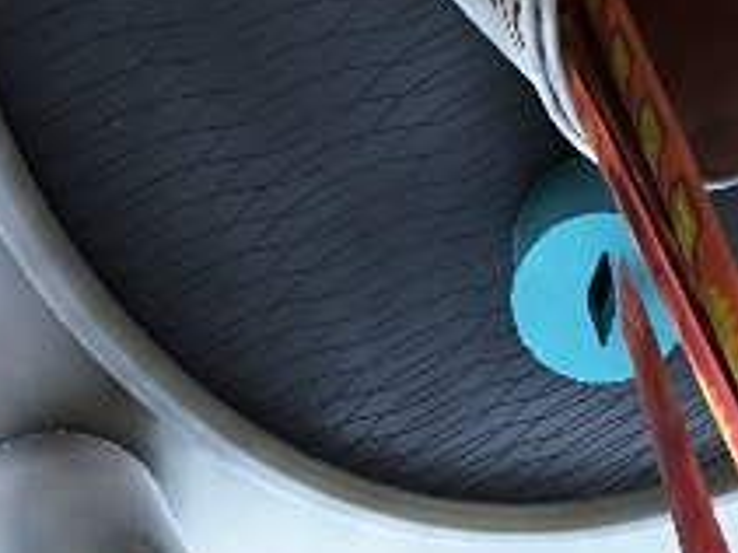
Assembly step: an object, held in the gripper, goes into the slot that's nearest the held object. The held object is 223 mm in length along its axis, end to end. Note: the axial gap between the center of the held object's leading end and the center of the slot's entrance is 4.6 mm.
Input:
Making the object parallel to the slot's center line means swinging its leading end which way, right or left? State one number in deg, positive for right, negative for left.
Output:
+3
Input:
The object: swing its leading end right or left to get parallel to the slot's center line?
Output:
right
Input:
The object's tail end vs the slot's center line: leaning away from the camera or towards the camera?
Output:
towards
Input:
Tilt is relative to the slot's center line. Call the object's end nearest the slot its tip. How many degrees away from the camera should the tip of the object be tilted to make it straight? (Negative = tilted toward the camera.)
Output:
-3°
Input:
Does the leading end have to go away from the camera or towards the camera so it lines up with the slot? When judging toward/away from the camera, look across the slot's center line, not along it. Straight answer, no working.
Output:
away
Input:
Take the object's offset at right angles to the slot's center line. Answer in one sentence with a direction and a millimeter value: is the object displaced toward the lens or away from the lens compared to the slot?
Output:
It is displaced 3 mm toward the lens.
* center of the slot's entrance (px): [601, 300]
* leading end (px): [620, 293]
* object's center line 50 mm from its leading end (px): [638, 349]
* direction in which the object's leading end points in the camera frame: [-0.01, -0.48, 0.88]
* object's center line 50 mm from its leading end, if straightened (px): [629, 359]
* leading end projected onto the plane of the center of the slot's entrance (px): [619, 287]
